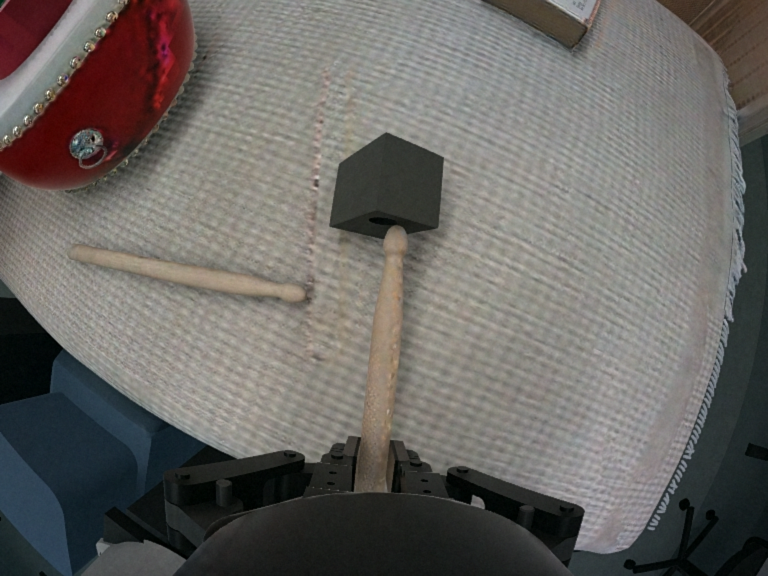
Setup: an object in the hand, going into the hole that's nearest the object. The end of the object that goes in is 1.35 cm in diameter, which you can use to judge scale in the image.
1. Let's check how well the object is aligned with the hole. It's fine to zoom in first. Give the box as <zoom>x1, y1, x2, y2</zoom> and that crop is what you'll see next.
<zoom>330, 180, 460, 310</zoom>
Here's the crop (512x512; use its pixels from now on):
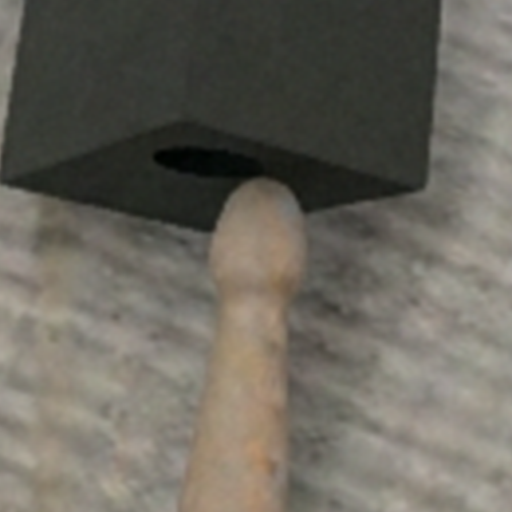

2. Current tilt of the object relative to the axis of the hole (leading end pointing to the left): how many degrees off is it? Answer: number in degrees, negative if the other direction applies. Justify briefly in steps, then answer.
Leading end at [266, 182]
30 mm back along its center line: [245, 389]
If it were straight, that would be at [242, 392]
The difference has a component of 2.4 px to the right
At about 7.3 px/mm, that's 2.4 / 7.3 = 0.3 mm
Its rear end leans asin(0.3 / 30) = 1° that way, so its leading end points to the left
Final answer: +1

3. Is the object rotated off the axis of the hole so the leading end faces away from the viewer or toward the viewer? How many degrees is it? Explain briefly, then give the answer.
If it were straight, the object would be seen about 76° from end-on
It's seen about 69° from end-on
Its rear end leans 76 - 69 = 7° toward the viewer, so its leading end points away from the viewer
Final answer: 7° away
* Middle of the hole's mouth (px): [209, 163]
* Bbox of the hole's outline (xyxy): [152, 147, 266, 178]
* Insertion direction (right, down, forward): [0.12, -0.99, 0.06]
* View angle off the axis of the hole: 76°
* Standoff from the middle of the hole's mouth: 1.3 mm
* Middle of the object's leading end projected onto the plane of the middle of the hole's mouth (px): [267, 173]
